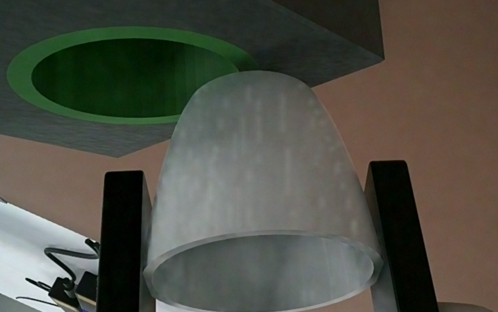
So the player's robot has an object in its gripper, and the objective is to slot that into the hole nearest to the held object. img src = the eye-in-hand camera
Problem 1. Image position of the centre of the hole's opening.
(138, 83)

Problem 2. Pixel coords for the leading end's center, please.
(252, 111)

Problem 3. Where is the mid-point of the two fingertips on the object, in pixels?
(257, 193)

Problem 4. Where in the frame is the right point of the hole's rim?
(240, 80)

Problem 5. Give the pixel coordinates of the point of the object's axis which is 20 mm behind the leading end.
(258, 199)

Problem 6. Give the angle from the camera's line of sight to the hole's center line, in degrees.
68

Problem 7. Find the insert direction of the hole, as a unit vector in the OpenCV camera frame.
[-0.07, -0.98, 0.21]

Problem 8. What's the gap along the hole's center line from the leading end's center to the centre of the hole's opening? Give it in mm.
7.5 mm

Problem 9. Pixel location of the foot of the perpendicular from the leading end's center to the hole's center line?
(139, 118)

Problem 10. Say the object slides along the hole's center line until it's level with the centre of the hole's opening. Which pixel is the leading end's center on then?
(250, 76)

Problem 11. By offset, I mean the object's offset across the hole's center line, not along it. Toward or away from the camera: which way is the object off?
Toward the camera

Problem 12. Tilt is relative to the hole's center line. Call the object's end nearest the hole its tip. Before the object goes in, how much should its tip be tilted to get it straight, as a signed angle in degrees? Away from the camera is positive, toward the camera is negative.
-14°

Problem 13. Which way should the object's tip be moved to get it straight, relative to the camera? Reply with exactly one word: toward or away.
toward

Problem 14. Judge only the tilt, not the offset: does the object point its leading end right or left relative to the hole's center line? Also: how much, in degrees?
1 degree right

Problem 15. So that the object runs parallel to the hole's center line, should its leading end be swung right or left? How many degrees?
1 degree left
